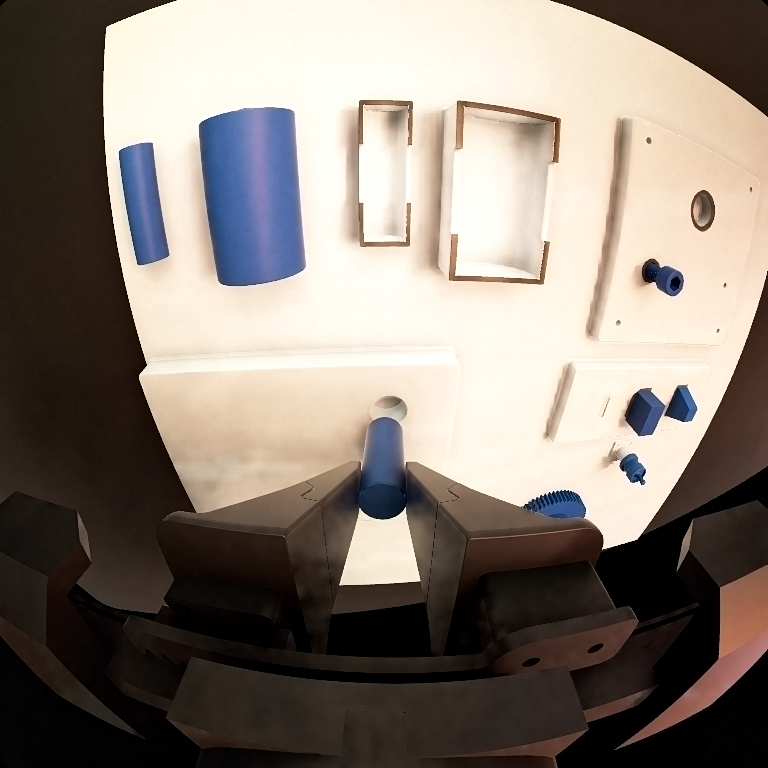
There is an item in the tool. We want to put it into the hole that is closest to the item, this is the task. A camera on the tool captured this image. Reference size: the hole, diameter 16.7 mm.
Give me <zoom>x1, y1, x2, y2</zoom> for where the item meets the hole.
<zoom>260, 310, 500, 550</zoom>
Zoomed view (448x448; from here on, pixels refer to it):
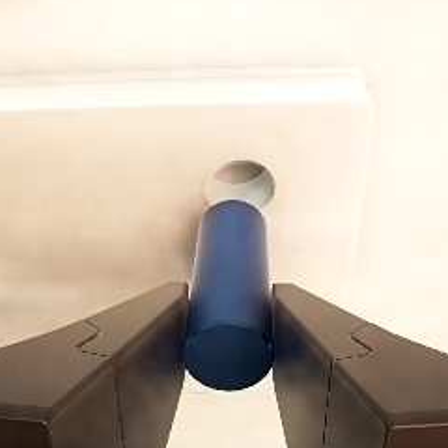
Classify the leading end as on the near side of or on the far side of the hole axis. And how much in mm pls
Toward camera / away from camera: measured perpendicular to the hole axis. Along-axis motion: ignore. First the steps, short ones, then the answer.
Leading end at [232, 229], hole at [240, 189]
Gap along the axis ≈ 9.1 mm
Pushed straight in, it lands at [230, 206]
Its miss has a component of 15.5 px to the far side
Scale that way ≈ 3.24 px/mm
Offset = 15.5 / 3.24 = 4.8 mm
Answer: far side, 4.8 mm
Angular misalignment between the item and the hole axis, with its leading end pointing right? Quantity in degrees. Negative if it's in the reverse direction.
4
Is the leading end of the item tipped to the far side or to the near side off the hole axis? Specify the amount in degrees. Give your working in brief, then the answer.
If it were straight, the item would be seen about 40° from end-on
It's seen about 28° from end-on
Its rear end leans 40 - 28 = 12° to the near side, so its leading end points to the far side
Answer: far side, 12°
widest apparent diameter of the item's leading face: 68 px
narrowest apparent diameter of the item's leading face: 60 px
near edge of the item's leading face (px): [229, 198]
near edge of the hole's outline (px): [237, 160]
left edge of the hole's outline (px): [205, 193]
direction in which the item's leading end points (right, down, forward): [0.02, -0.35, 0.94]
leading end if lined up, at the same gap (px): [243, 212]
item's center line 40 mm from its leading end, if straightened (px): [247, 360]
